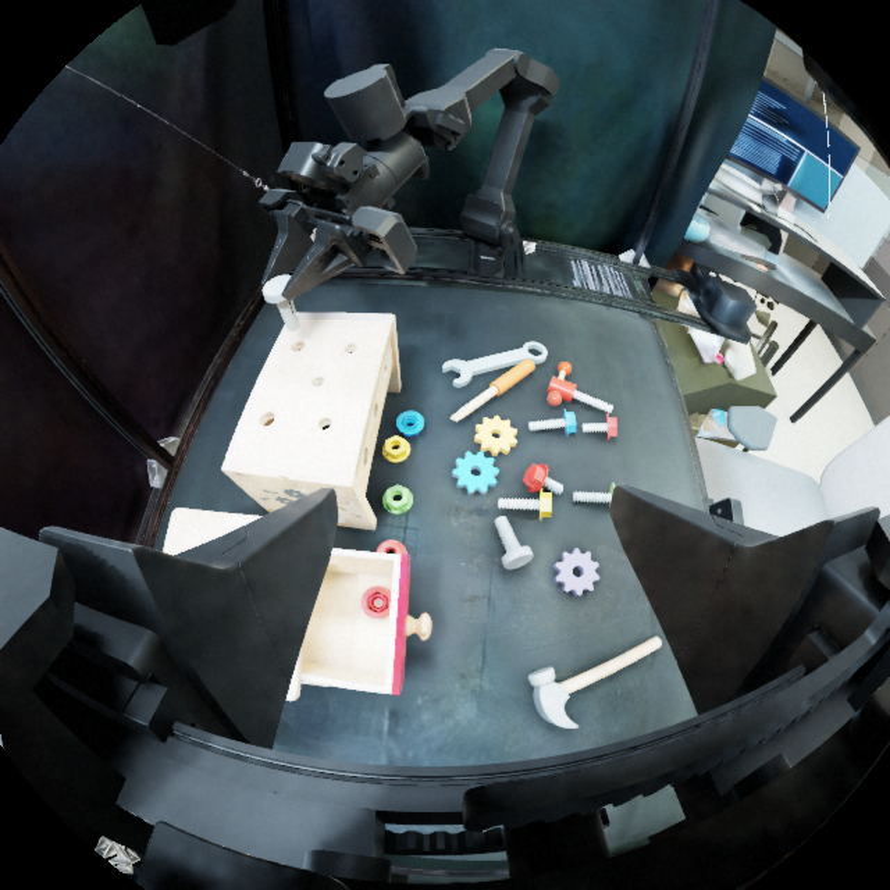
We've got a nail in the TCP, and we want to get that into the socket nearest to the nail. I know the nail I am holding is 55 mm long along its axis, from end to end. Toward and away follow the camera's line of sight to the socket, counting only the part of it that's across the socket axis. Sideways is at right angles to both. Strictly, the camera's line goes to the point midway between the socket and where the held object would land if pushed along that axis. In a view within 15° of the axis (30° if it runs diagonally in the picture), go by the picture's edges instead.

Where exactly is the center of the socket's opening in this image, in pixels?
(297, 346)
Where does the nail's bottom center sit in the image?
(293, 326)
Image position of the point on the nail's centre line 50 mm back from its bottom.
(279, 288)
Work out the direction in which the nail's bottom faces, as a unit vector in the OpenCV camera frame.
[-0.01, 0.50, 0.87]
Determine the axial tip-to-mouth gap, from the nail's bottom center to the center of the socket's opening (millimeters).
25.7 mm
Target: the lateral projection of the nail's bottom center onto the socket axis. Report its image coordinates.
(291, 328)
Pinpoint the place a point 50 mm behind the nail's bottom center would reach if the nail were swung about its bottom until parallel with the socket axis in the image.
(280, 288)
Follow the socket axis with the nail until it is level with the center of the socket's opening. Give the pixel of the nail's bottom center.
(300, 344)
